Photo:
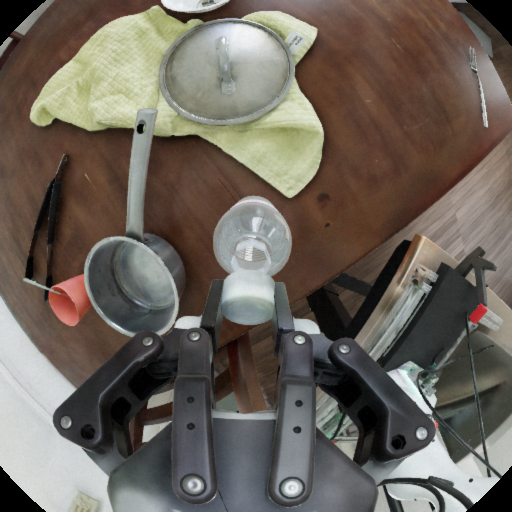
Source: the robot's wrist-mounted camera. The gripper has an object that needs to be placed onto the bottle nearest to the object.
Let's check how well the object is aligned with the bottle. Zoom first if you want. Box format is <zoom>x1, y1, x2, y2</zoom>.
<zoom>200, 210, 320, 330</zoom>
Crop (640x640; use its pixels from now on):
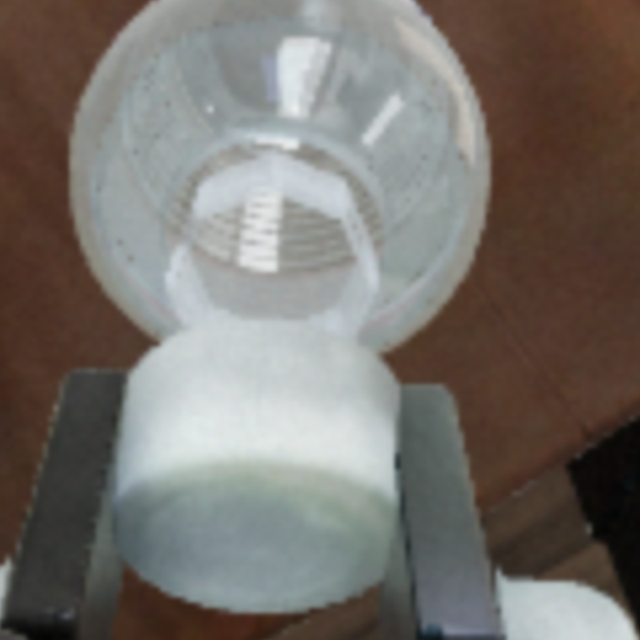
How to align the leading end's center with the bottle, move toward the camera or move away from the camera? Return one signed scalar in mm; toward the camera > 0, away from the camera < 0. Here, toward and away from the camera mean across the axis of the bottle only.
9.4
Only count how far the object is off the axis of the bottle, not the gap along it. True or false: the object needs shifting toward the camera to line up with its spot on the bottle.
True
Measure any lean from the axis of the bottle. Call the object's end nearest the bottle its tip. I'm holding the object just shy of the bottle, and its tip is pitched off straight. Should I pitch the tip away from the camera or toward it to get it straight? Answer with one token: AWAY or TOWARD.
AWAY
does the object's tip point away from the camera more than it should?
no
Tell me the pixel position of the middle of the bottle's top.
(270, 284)
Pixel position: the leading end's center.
(263, 413)
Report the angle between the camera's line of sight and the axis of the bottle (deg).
20°
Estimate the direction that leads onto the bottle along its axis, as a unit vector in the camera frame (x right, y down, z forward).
[0.00, -0.31, 0.95]
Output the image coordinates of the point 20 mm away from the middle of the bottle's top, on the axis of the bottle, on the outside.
(265, 352)
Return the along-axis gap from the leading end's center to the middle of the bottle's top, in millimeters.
14.2 mm
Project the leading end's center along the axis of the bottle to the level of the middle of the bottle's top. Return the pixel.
(267, 360)
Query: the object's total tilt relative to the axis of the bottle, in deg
25°
